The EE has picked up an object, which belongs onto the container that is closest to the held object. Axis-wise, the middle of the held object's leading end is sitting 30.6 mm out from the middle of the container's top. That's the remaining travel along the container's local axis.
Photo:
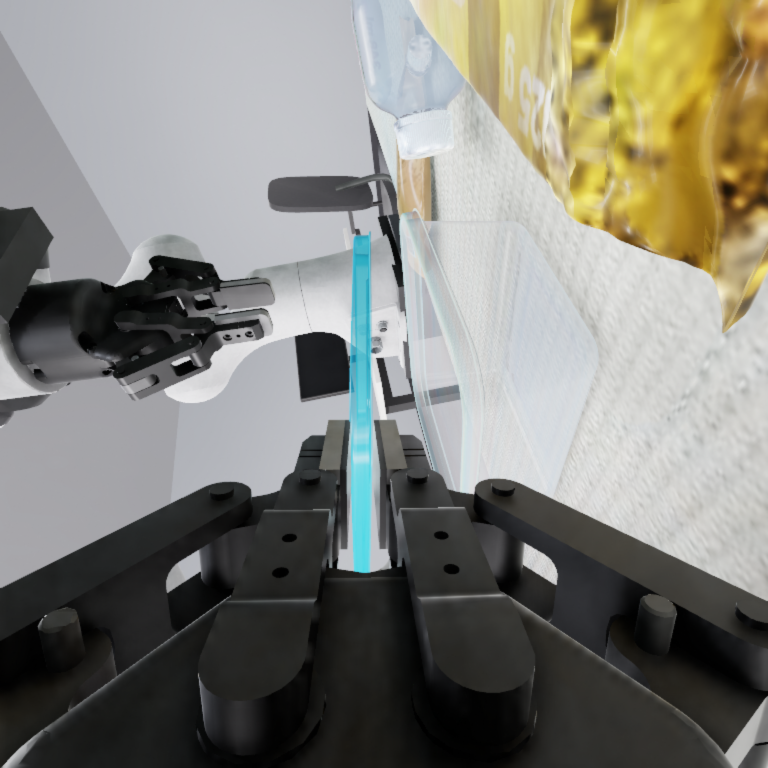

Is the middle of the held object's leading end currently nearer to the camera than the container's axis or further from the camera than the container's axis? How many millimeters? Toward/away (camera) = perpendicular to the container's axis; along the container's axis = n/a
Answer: Can't tell exactly from this view: probably between 22 mm nearer and 6 mm nearer. A closer look or another angle would help.
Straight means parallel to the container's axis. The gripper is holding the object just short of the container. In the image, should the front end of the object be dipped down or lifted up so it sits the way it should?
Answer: up
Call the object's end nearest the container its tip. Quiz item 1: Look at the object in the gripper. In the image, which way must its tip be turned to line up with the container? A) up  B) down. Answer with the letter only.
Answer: A
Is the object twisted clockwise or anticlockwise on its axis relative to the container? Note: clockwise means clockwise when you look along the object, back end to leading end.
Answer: Anticlockwise
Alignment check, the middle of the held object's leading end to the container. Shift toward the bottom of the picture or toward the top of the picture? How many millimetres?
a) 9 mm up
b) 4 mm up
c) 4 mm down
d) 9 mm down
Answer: a
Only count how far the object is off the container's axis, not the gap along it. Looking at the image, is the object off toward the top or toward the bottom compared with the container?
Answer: It's off toward the bottom of the image.
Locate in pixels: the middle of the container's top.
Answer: (429, 390)
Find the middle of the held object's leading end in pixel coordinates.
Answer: (369, 421)
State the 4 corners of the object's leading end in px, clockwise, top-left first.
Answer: (370, 209), (373, 420), (369, 609), (368, 422)
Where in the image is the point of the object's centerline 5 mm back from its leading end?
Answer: (358, 421)
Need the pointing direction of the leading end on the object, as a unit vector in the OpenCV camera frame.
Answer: [1.00, 0.00, 0.04]
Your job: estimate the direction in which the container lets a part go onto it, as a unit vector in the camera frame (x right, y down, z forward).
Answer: [0.98, -0.19, 0.04]
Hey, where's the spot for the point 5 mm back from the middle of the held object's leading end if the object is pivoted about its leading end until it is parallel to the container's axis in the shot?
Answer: (358, 423)
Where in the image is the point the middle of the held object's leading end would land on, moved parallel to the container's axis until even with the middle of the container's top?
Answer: (436, 408)
